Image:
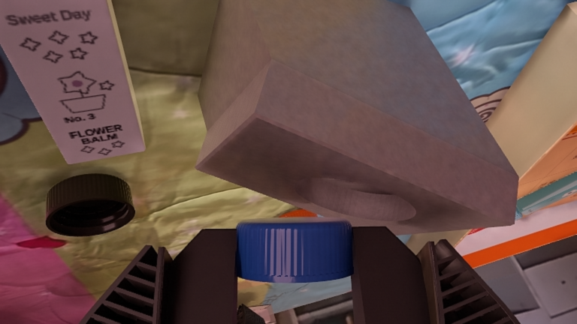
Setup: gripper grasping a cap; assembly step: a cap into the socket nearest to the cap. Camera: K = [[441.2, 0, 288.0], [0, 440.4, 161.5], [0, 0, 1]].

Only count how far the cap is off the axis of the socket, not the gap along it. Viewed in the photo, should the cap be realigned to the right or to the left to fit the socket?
Right

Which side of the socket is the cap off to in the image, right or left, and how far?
Left, 14.6 mm

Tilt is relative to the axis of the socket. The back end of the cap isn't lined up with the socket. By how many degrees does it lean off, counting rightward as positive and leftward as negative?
+15°

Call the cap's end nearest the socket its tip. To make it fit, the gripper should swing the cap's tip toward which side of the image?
Right

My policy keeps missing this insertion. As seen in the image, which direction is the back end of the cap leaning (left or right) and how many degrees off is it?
Right, 15 degrees

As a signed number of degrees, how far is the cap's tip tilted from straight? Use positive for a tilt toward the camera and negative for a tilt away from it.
+15°
